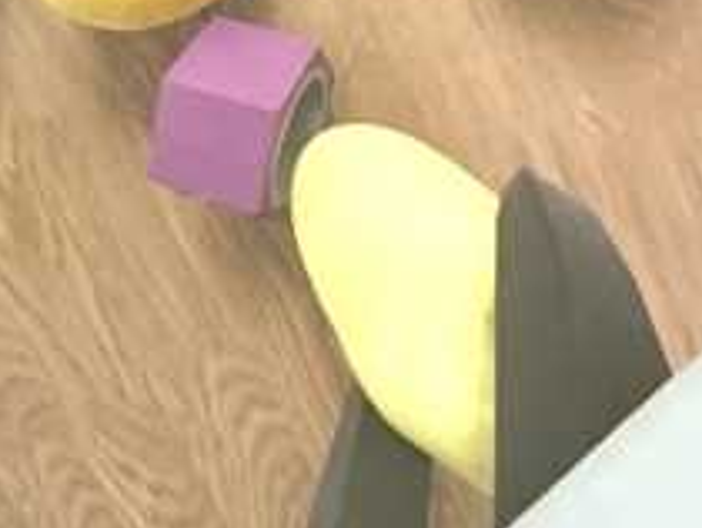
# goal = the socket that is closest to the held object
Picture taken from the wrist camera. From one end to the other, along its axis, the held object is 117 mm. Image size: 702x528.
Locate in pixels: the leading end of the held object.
(316, 141)
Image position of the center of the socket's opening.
(301, 136)
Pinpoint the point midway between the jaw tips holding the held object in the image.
(468, 280)
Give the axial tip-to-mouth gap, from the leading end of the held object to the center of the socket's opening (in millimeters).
6.0
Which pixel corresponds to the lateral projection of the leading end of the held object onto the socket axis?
(319, 142)
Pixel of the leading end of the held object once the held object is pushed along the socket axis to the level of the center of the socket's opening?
(297, 136)
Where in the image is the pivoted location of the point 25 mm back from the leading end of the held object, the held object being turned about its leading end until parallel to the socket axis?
(397, 165)
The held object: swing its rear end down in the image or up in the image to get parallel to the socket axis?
Up
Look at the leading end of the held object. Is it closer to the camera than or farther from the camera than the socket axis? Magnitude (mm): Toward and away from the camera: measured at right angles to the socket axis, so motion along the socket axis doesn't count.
Hard to tell from this view: somewhere between 12.0 mm closer and 4.0 mm farther. I'd look again from closer, or from another side.
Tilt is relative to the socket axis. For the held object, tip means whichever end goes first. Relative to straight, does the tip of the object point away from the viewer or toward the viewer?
away
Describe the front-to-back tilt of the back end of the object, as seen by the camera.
Leaning toward the camera
